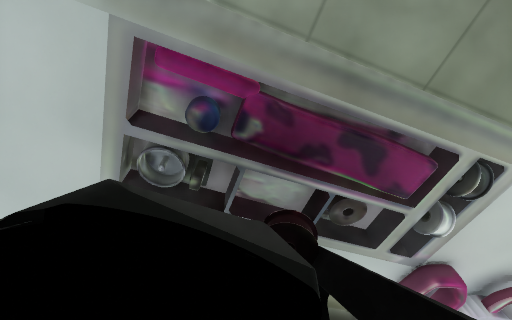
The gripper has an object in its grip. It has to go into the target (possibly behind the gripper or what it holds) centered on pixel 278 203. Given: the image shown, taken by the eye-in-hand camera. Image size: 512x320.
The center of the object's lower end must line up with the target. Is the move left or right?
Left

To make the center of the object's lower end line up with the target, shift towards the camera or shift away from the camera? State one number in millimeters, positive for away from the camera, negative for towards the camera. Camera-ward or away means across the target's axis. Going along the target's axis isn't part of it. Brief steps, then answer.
Leading end at [288, 234], target at [278, 203]
Gap along the axis ≈ 30.7 mm
Pushed straight in, it lands at [279, 181]
Its miss has a component of 21.5 px towards the camera
Scale that way ≈ 1.6 px/mm
Offset = 21.5 / 1.6 = 13.4 mm
=> 13.4

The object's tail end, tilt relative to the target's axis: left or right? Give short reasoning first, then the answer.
Leading end at [288, 234]
10 mm back along its center line: [286, 253]
If it were straight, that would be at [292, 257]
The difference has a component of 5.0 px left
At about 3.06 px/mm, that's 5.0 / 3.06 = 1.6 mm
Its tail end leans asin(1.6 / 10) = 9° that way, so its leading end points right
=> Left

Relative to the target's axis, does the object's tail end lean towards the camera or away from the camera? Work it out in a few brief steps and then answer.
Leading end at [288, 234]
10 mm back along its center line: [286, 253]
If it were straight, that would be at [292, 257]
The difference has a component of 4.5 px towards the camera
At about 1.93 px/mm, that's 4.5 / 1.93 = 2.3 mm
Its tail end leans asin(2.3 / 10) = 13° that way, so its leading end points away from the camera
=> Towards
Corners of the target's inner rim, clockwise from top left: [245, 168], [332, 193], [305, 232], [226, 213]
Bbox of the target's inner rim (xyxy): [226, 168, 332, 232]
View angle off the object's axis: 37°
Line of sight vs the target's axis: 43°
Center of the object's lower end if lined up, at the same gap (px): [287, 257]
